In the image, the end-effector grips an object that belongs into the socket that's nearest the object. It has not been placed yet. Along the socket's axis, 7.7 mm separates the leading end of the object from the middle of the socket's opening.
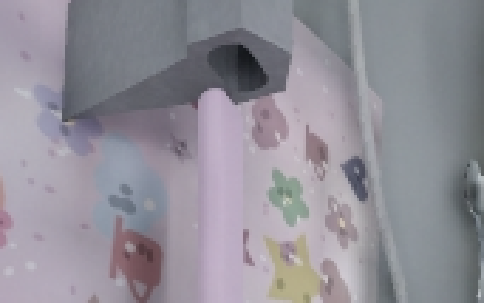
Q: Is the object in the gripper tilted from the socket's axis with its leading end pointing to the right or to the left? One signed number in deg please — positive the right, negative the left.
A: 0

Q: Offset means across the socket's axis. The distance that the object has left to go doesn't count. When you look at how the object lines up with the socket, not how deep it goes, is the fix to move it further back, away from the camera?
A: No

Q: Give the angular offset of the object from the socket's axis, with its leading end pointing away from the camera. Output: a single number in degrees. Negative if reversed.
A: +2

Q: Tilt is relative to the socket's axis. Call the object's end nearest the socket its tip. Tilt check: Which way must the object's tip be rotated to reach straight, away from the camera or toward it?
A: The tip must be rotated 2° toward the camera.

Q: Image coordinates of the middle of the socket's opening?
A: (238, 69)

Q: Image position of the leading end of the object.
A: (221, 101)

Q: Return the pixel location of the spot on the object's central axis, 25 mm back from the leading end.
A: (220, 190)

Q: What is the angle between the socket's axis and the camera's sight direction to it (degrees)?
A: 54

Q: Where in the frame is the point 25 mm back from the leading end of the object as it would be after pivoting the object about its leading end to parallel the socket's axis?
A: (220, 191)

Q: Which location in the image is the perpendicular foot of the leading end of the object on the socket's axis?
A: (237, 96)

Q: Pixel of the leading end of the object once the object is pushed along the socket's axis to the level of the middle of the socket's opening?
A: (222, 74)

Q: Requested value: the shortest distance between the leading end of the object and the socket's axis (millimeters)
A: 4.9

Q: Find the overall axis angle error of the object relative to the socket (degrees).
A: 2
